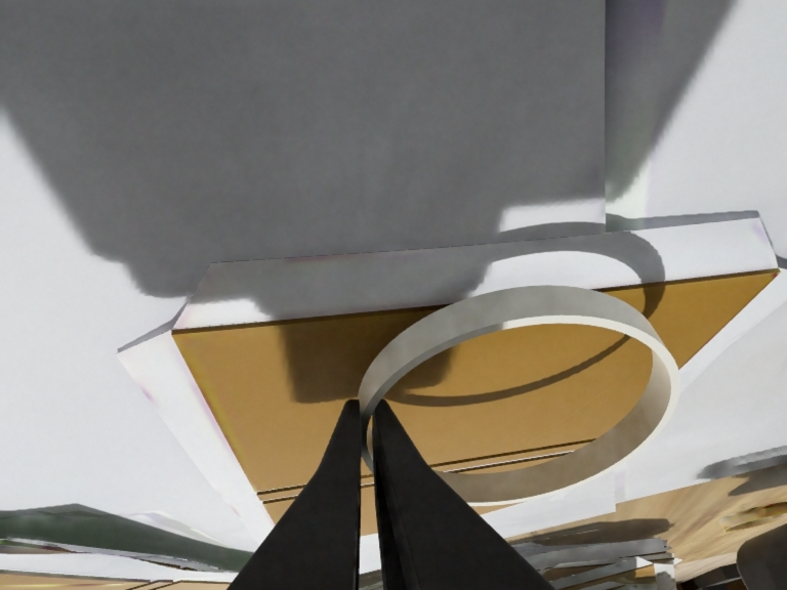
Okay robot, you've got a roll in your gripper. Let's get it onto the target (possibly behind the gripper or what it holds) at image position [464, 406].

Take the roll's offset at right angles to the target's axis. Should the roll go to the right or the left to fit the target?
It should go to the left.
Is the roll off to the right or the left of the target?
It's off to the right.
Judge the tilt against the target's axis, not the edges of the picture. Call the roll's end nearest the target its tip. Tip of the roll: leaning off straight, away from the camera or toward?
Away
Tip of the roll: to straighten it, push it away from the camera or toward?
Toward
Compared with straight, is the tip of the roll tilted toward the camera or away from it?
The tip is tilted 13° away from the camera.
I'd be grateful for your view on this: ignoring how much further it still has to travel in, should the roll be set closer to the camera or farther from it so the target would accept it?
farther
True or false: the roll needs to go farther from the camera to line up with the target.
True
